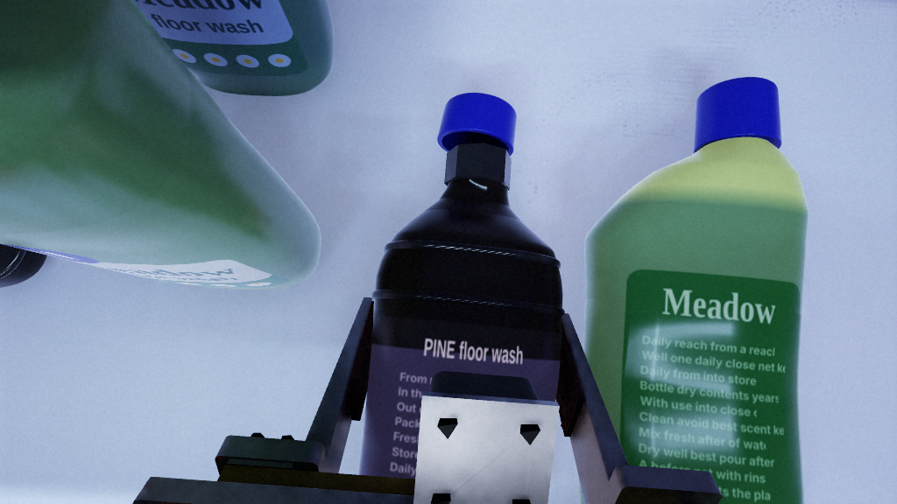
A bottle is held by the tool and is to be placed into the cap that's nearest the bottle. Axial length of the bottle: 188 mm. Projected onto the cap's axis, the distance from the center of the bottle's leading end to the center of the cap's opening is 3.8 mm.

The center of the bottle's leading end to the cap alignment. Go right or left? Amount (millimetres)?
Left, 2.4 mm
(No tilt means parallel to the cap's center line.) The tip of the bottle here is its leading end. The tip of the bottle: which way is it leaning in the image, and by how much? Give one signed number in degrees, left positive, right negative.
4°
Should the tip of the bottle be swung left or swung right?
It should be swung right.
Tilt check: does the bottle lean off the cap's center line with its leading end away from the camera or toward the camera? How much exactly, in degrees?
0°
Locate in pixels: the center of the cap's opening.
[474, 146]
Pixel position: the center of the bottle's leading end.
[479, 155]
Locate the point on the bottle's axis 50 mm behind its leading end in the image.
[469, 273]
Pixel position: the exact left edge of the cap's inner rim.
[441, 141]
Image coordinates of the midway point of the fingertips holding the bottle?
[464, 327]
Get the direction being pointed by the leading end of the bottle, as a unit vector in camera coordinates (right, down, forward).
[0.09, -0.98, 0.17]
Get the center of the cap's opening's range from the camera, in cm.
19.8 cm
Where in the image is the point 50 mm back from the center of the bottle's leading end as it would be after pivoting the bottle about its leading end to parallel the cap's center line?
[460, 272]
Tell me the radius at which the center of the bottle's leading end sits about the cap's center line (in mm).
2.5 mm
